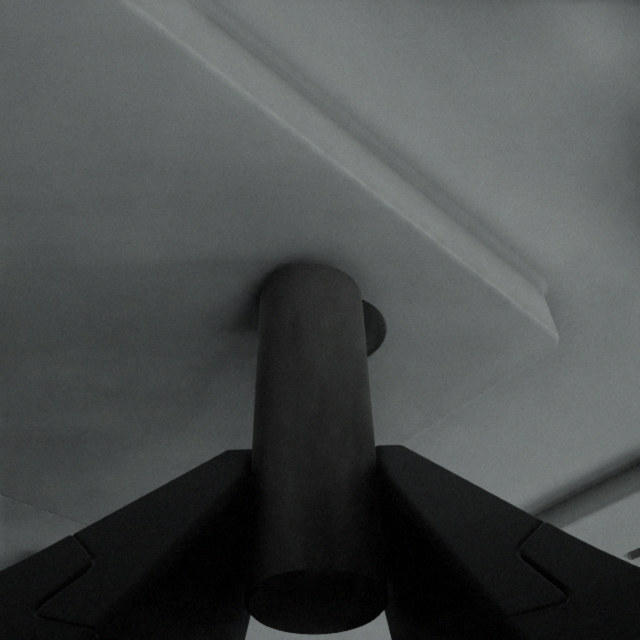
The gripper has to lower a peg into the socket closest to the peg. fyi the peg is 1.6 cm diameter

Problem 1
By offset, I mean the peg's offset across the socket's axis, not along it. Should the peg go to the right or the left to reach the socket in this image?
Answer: The right
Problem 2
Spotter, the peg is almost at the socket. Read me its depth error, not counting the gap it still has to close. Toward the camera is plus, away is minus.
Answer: +9.4 mm
